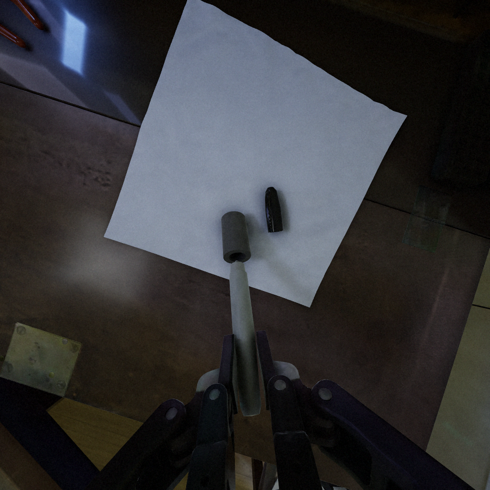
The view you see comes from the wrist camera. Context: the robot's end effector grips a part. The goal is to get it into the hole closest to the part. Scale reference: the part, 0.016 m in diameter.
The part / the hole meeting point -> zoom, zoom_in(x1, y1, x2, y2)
zoom_in(190, 230, 300, 340)
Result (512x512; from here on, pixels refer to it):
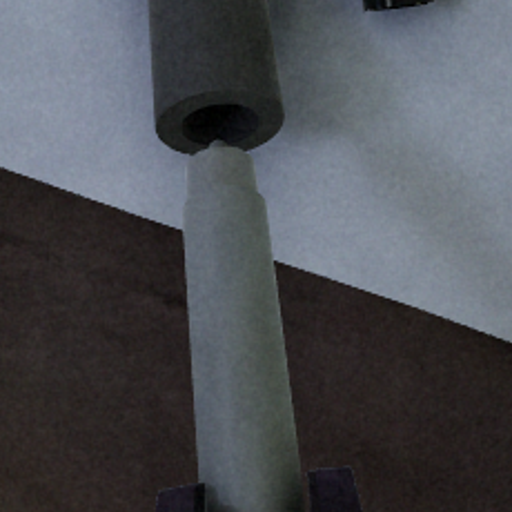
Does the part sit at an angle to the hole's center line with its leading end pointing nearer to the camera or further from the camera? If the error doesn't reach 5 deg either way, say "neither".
further
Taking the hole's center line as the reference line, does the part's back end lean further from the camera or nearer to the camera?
nearer
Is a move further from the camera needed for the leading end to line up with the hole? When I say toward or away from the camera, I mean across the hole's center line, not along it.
yes
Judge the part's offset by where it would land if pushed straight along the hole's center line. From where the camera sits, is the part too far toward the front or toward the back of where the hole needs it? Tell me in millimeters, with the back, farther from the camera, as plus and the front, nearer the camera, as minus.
-4 mm
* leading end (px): (217, 141)
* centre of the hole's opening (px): (220, 125)
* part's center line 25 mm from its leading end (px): (227, 250)
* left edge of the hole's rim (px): (180, 129)
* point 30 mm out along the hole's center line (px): (234, 260)
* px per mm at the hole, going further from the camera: 2.5
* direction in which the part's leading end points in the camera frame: [-0.10, -0.74, 0.67]
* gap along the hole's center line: 0.006 m
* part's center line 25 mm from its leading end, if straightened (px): (229, 258)
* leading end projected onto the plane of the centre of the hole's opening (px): (215, 116)
